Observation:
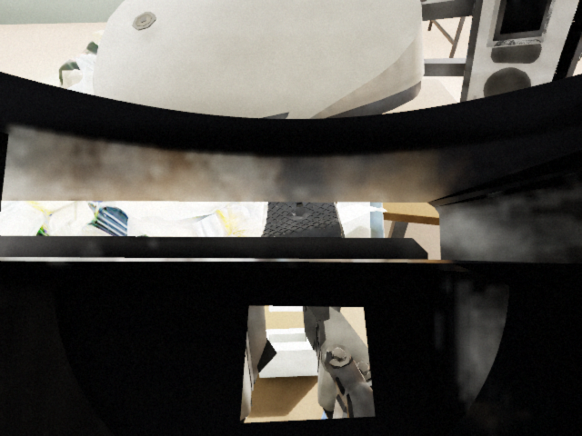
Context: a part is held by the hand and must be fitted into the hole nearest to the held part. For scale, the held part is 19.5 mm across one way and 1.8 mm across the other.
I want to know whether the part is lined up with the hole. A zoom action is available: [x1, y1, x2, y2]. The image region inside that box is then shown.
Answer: [230, 270, 330, 370]
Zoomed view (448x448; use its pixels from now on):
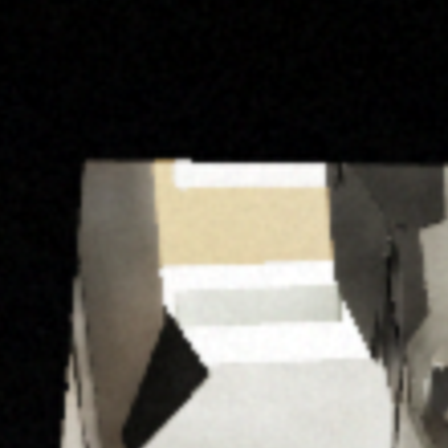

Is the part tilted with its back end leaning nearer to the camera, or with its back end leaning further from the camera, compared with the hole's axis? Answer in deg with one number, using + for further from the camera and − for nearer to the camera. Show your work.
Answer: If it were straight, the part would be seen about 32° from end-on
It's seen about 46° from end-on
Its back end leans 46 - 32 = 14° further from the camera, so its lower end points nearer to the camera
So: 14
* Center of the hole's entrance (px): [257, 305]
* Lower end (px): [254, 182]
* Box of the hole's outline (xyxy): [171, 283, 343, 328]
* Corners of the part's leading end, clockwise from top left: [175, 178], [334, 175], [335, 186], [174, 189]
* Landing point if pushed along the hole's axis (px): [259, 306]
